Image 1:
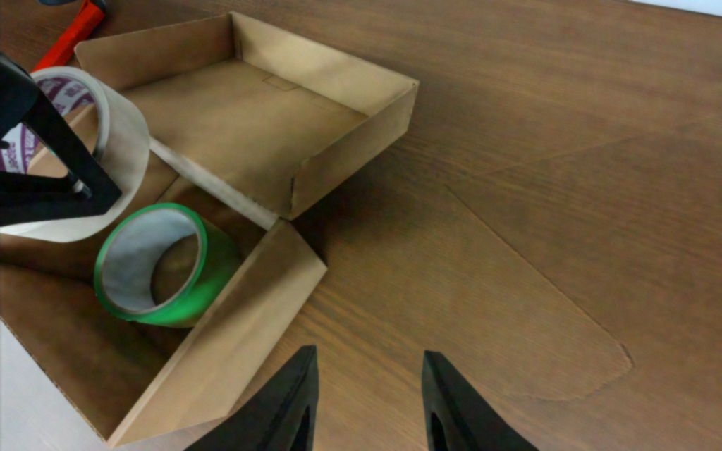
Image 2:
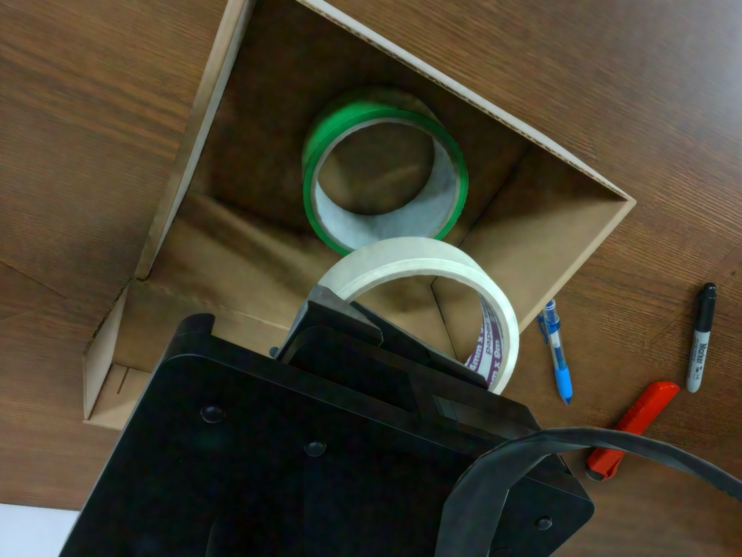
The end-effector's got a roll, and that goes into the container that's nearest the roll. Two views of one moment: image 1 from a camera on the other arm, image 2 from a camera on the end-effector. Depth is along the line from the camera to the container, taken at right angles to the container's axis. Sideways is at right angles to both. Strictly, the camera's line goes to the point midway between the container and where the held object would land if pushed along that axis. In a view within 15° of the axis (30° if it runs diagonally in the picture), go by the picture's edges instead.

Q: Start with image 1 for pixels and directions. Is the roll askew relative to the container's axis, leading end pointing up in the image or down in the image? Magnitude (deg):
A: 9.6 degrees up

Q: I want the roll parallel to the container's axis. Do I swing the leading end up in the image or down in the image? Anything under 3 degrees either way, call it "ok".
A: down

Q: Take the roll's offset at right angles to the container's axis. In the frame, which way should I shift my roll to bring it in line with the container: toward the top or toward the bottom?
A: bottom

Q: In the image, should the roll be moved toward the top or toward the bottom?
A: Bottom

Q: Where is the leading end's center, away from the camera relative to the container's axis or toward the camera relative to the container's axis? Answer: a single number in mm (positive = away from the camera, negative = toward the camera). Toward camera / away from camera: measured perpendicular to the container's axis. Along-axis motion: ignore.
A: +12.6
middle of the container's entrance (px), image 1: (99, 233)
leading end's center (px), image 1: (81, 164)
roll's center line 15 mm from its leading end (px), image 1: (53, 153)
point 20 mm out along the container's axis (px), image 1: (68, 220)
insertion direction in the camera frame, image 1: [0.16, 0.38, 0.91]
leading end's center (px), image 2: (400, 330)
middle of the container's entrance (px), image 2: (391, 240)
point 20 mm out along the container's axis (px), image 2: (399, 263)
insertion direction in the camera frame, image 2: [-0.13, -0.56, 0.82]
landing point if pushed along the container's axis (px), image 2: (391, 297)
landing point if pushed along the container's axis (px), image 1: (117, 185)
